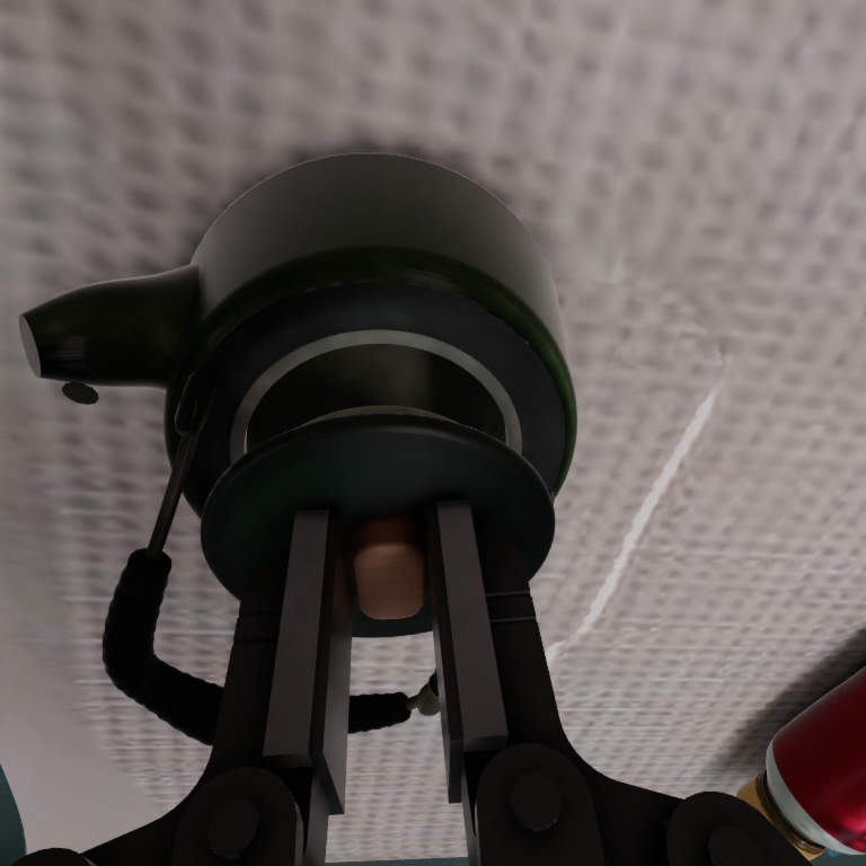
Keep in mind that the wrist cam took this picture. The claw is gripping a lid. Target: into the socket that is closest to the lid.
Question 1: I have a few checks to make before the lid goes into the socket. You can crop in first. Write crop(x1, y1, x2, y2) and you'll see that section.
crop(210, 200, 690, 680)
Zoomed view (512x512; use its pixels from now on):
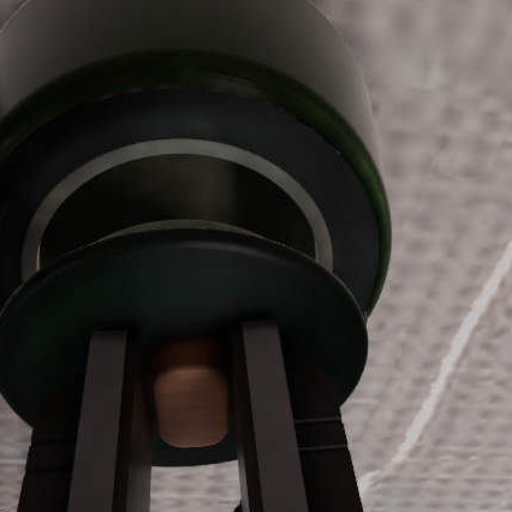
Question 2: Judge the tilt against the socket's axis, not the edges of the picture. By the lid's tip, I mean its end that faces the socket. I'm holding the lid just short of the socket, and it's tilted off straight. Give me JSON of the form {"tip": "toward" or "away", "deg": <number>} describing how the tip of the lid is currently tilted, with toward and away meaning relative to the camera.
{"tip": "toward", "deg": 8}
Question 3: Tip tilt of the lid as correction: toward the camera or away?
As correction, the tip should be tilted 8° away from the camera.
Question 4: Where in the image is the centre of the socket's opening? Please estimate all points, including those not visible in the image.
(180, 280)
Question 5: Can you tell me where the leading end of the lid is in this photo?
(182, 315)
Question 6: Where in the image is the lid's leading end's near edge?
(179, 215)
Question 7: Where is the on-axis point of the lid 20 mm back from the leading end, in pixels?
(185, 411)
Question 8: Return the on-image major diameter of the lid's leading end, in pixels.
265 px
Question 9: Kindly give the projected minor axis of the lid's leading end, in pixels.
175 px
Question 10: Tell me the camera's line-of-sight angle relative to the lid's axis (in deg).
49 degrees
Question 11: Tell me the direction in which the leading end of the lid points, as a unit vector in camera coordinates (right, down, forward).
[-0.08, -0.69, 0.72]
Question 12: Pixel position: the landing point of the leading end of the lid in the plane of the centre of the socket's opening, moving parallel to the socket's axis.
(181, 279)
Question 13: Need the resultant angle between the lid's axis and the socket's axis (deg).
8 degrees
